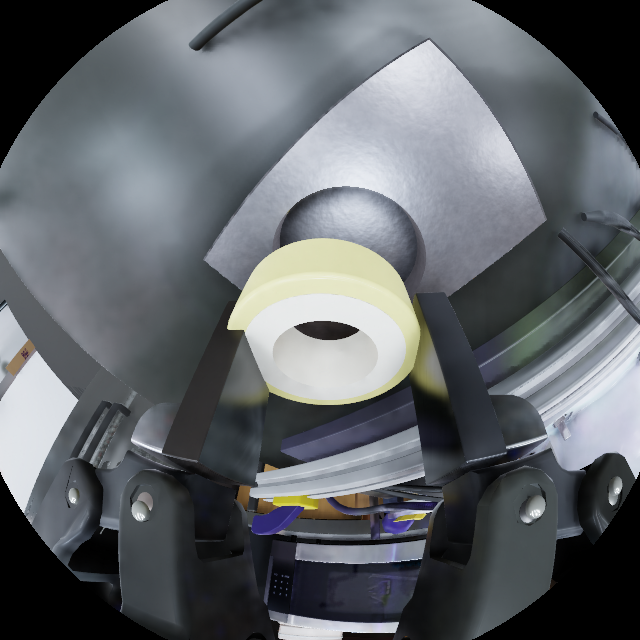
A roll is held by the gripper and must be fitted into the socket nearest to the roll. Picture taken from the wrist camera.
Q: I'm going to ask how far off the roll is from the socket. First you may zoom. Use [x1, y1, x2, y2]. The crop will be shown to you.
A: [160, 140, 440, 420]
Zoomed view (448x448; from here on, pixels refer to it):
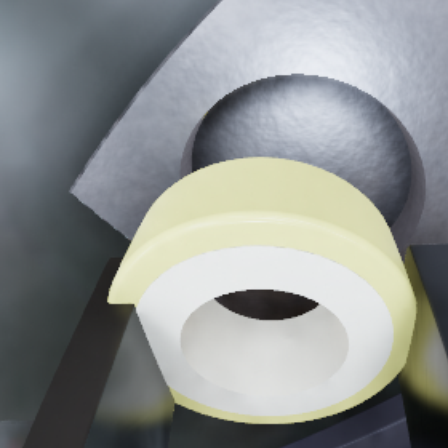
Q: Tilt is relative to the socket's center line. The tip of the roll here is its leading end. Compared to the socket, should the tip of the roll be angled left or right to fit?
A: Right.
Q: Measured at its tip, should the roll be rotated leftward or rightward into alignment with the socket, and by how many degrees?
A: Rightward, 4°
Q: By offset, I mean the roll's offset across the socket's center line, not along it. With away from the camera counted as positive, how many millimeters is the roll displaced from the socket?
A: 8.6 mm
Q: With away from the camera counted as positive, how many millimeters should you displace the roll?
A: -8.6 mm
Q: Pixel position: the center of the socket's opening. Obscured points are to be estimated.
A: [304, 193]
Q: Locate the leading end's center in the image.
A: [268, 273]
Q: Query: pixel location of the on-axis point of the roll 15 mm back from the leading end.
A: [270, 341]
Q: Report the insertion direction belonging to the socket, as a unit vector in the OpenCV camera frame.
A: [0.08, -0.60, 0.79]
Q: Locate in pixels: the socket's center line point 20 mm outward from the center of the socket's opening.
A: [309, 252]
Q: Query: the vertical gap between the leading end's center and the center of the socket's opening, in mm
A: 12.8 mm
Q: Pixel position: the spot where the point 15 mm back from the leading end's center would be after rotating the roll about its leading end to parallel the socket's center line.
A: [262, 338]
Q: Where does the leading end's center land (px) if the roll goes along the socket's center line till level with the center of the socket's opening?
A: [271, 234]
